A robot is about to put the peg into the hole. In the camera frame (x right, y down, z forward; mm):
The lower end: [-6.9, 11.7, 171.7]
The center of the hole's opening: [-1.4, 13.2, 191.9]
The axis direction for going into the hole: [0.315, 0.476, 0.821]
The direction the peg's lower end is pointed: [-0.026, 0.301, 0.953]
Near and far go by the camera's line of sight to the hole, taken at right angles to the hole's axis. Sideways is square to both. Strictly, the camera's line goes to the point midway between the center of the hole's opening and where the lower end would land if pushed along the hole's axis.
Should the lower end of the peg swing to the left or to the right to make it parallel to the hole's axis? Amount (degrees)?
right, 8.6°
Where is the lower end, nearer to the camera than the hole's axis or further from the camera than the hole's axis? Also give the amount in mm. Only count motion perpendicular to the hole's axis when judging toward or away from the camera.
nearer, 8 mm
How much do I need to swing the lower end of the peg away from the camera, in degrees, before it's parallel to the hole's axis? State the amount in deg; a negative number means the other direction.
-21.8
